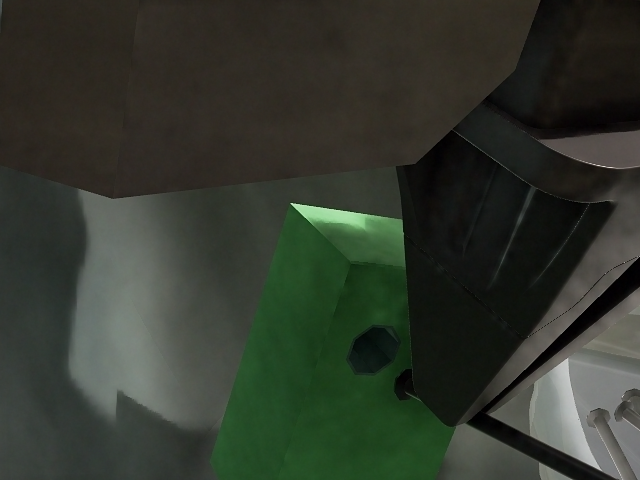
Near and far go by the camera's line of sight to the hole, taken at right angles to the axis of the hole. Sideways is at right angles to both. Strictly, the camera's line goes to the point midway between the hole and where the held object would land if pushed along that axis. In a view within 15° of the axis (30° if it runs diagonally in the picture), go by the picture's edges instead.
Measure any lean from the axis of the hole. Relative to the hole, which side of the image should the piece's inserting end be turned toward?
Right
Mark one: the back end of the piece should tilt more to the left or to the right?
left
